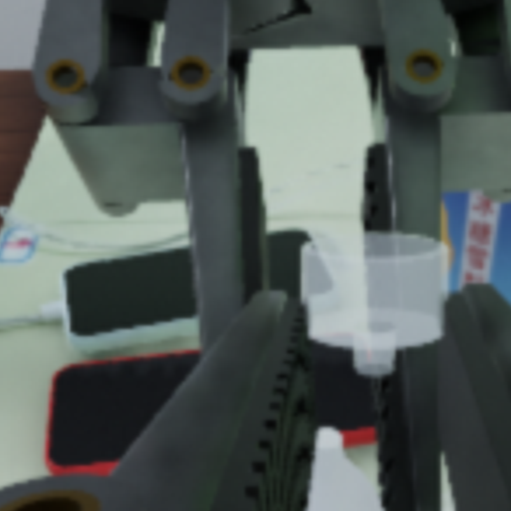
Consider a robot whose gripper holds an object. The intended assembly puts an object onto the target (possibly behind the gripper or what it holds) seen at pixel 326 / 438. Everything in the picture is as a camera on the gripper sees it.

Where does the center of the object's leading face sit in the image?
(374, 369)
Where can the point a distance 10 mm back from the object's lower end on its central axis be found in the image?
(374, 298)
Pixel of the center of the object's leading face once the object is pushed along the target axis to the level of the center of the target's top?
(372, 431)
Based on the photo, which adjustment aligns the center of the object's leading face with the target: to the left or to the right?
left
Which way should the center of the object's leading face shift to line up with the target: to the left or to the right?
left
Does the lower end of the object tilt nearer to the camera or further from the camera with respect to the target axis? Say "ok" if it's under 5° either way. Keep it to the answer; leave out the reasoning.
nearer
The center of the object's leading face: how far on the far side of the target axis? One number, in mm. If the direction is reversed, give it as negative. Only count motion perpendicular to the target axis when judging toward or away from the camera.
1.3
